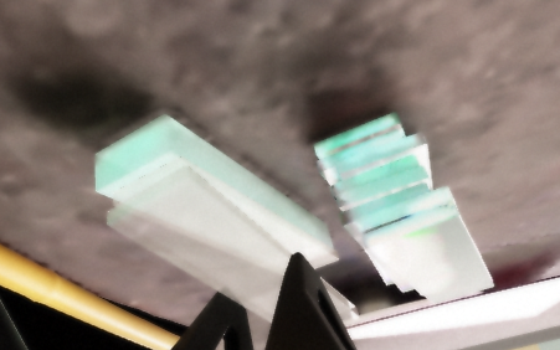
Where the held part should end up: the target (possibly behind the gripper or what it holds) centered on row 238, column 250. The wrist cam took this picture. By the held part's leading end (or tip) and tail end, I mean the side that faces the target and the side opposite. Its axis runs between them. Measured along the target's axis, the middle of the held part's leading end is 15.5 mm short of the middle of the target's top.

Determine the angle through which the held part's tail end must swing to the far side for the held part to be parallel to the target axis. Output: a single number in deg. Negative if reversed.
12

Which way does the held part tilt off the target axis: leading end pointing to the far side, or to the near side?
far side

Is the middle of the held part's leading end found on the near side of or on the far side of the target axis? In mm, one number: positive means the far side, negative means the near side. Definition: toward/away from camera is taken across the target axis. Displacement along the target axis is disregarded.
-9

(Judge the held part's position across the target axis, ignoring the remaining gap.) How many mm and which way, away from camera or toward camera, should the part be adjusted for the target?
9 mm away from the camera.

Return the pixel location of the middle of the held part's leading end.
(256, 268)

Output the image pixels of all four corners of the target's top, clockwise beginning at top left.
(110, 206), (183, 168), (341, 259), (289, 278)

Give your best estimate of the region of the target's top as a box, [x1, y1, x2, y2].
[110, 168, 341, 278]

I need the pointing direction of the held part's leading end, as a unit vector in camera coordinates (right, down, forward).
[-0.15, -0.72, 0.68]

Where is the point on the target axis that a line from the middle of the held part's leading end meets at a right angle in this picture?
(258, 276)

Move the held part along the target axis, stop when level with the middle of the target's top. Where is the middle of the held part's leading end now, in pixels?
(249, 229)

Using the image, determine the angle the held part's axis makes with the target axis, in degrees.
12
